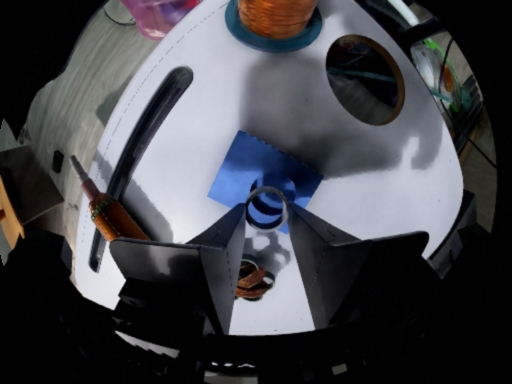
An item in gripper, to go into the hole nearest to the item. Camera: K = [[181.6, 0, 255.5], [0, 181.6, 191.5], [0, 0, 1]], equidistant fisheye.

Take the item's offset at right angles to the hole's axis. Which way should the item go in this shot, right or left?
It should go right.

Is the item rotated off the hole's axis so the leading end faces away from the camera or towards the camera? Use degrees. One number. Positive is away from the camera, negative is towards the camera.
6

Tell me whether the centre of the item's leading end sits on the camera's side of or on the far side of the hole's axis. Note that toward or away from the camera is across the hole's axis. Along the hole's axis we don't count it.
far side

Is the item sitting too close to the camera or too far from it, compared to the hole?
Too far
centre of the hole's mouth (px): (273, 194)
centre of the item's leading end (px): (265, 206)
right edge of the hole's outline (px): (295, 190)
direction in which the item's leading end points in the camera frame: [-0.02, -0.20, 0.98]
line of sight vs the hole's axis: 19 degrees
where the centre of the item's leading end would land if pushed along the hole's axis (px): (265, 202)
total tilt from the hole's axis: 6 degrees
